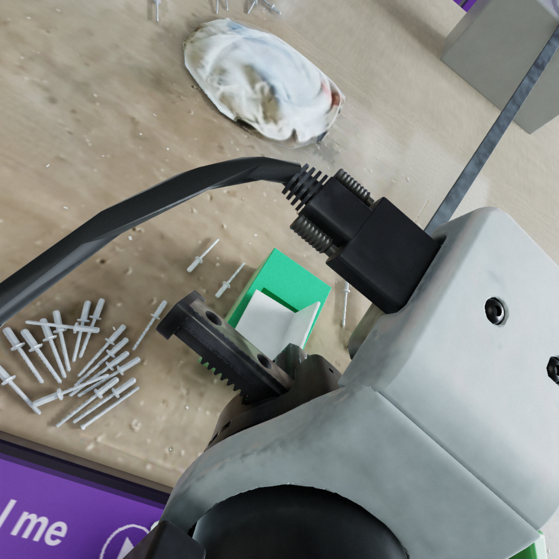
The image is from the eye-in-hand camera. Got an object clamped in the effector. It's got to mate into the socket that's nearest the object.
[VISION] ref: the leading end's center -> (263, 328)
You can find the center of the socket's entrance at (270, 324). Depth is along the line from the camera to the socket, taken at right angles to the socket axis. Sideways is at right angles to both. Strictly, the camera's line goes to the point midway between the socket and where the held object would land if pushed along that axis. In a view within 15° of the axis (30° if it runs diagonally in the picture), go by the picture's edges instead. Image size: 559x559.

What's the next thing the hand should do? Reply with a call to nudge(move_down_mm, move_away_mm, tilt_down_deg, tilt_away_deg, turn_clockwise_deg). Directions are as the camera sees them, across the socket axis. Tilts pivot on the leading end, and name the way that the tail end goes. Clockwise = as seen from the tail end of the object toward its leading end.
nudge(0.1, 7.2, -1, -1, 3)
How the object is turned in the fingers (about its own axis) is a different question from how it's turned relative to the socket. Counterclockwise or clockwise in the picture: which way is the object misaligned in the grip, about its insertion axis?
counterclockwise
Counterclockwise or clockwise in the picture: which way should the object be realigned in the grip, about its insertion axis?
clockwise
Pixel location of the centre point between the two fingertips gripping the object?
(292, 350)
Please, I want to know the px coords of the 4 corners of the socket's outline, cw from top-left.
(263, 286), (302, 313), (276, 365), (233, 337)
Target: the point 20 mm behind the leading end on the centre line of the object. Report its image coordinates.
(275, 322)
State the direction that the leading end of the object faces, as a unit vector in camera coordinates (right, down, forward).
[-0.40, 0.32, 0.86]
